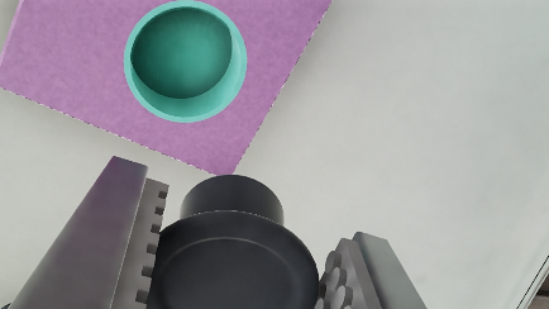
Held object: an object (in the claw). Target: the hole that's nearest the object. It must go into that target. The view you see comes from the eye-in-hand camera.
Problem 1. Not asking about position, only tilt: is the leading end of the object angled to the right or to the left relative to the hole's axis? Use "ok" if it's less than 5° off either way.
right

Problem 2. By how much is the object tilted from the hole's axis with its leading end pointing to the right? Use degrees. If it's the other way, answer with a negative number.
13

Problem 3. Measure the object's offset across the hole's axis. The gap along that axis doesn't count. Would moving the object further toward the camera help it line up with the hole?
Yes

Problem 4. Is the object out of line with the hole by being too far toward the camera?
No

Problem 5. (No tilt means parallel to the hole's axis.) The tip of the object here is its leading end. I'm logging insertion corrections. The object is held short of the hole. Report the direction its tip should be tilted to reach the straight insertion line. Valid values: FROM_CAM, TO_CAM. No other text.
FROM_CAM

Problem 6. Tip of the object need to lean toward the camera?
No

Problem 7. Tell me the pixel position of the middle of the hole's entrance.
(186, 64)

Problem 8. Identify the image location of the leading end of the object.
(231, 217)

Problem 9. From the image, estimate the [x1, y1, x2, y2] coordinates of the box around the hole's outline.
[130, 7, 240, 117]

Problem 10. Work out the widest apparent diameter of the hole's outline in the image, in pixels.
111

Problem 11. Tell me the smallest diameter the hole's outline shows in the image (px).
110

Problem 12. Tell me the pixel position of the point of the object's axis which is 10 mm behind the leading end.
(229, 259)

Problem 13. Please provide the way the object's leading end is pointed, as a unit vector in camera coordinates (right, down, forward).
[0.02, -0.62, 0.79]

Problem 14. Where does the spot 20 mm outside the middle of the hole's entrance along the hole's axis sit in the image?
(199, 103)

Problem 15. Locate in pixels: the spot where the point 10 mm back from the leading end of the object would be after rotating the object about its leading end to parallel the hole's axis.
(243, 253)

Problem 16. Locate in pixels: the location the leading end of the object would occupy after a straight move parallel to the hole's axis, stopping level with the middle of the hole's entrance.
(205, 135)
